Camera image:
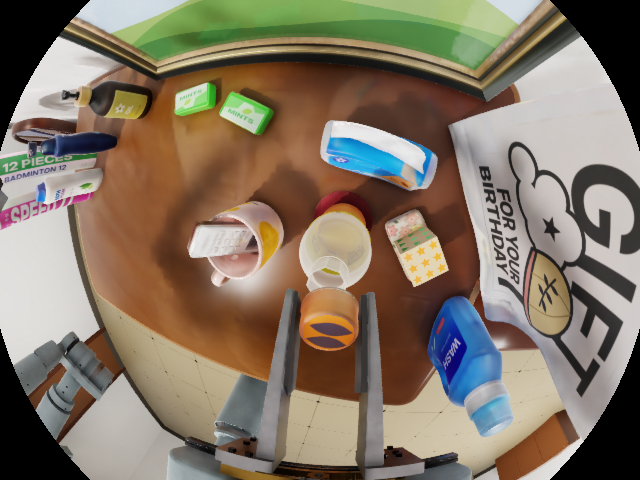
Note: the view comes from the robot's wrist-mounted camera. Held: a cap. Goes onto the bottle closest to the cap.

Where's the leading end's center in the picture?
[330, 309]
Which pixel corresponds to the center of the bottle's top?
[326, 284]
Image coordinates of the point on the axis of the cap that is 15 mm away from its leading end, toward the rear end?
[328, 327]
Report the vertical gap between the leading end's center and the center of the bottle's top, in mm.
25 mm
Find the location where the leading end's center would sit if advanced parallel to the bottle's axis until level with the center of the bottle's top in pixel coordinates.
[334, 287]
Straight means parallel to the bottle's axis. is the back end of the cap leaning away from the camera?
yes
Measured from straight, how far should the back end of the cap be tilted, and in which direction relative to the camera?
5°, toward the camera
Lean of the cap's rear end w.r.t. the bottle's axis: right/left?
right
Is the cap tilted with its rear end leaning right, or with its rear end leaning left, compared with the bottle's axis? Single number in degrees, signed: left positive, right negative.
-6
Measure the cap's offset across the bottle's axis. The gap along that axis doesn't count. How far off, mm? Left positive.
-6 mm
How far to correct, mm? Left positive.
6 mm
